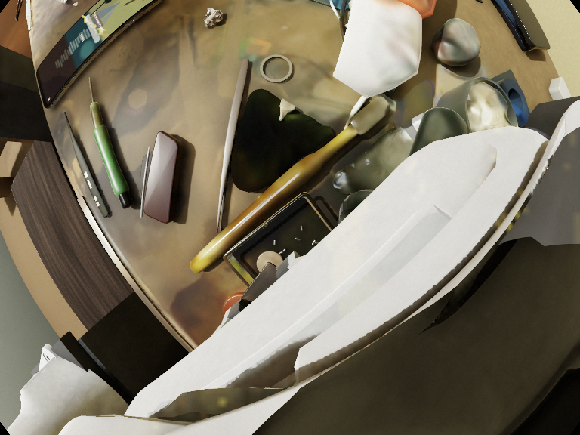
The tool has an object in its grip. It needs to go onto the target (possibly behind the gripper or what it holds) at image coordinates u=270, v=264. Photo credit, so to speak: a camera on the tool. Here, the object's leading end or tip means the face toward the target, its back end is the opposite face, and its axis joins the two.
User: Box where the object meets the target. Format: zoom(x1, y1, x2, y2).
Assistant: zoom(220, 230, 320, 330)
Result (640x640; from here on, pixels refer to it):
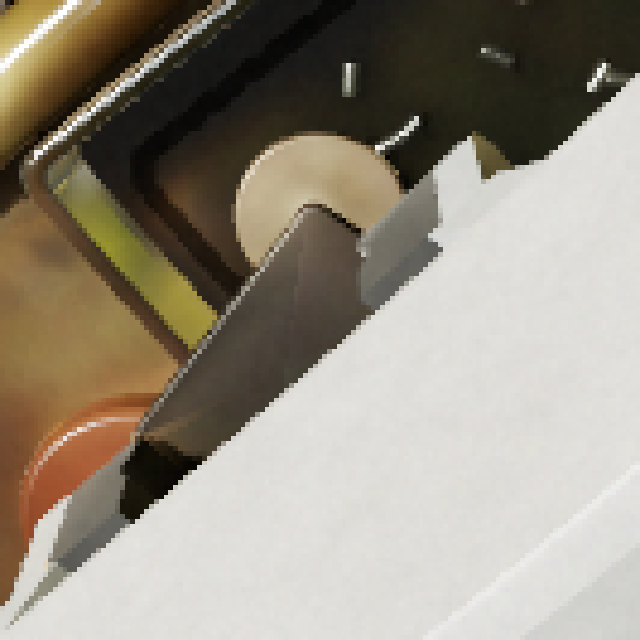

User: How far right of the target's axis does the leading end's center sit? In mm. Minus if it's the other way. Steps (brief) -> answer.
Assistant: Leading end at [282, 359], target at [321, 217]
Gap along the axis ≈ 33.4 mm
Pushed straight on, it lands at [296, 238]
Its miss has a component of 21.9 px left
Scale that way ≈ 8.69 px/mm
Offset = 21.9 / 8.69 = 2.5 mm
=> -2.5

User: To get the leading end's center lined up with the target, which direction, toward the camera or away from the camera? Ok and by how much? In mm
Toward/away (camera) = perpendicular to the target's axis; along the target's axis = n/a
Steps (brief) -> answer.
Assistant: Leading end at [282, 359], target at [321, 217]
Gap along the axis ≈ 33.4 mm
Pushed straight on, it lands at [296, 238]
Its miss has a component of 23.3 px away from the camera
Scale that way ≈ 8.18 px/mm
Offset = 23.3 / 8.18 = 2.8 mm
=> Toward, 2.8 mm

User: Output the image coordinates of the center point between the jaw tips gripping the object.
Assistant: [311, 380]

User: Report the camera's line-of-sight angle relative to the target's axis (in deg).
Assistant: 19°

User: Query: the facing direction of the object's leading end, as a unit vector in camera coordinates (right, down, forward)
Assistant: [-0.07, -0.16, 0.99]

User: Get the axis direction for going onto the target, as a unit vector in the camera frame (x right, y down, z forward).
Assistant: [-0.05, -0.15, 0.99]

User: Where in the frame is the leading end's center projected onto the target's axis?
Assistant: [311, 334]

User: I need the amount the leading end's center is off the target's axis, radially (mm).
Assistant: 3.8 mm
